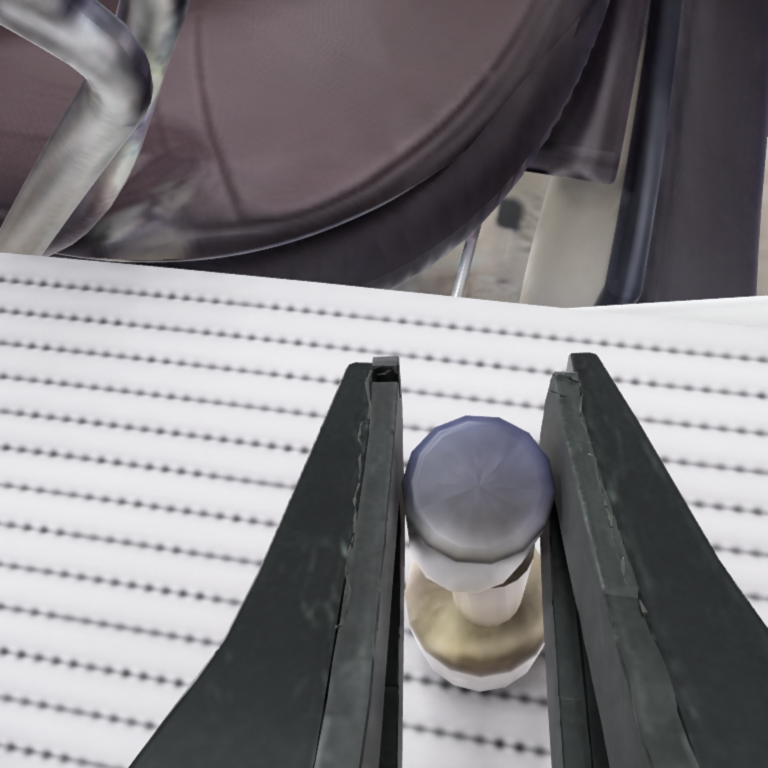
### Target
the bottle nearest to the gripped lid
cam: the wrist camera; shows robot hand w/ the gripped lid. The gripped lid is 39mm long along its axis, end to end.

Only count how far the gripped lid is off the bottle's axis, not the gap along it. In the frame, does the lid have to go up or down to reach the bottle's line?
It has to go down in the frame.

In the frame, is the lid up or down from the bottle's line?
It's up from the line in the frame.

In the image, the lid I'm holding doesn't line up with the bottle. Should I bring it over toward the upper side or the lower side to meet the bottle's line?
lower

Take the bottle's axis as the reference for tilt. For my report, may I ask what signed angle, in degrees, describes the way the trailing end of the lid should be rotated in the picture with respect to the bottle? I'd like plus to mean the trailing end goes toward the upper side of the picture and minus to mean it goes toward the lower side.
+7.8°

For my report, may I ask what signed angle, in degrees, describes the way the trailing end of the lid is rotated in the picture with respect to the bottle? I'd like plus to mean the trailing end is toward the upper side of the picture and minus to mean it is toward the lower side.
-7.8°

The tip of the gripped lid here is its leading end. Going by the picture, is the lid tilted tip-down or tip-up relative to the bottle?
tip-up

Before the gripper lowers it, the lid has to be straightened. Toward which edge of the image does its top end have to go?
Left

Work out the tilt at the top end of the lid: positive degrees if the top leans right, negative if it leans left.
+1.8°

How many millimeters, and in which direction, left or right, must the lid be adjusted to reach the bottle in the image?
3 mm, right
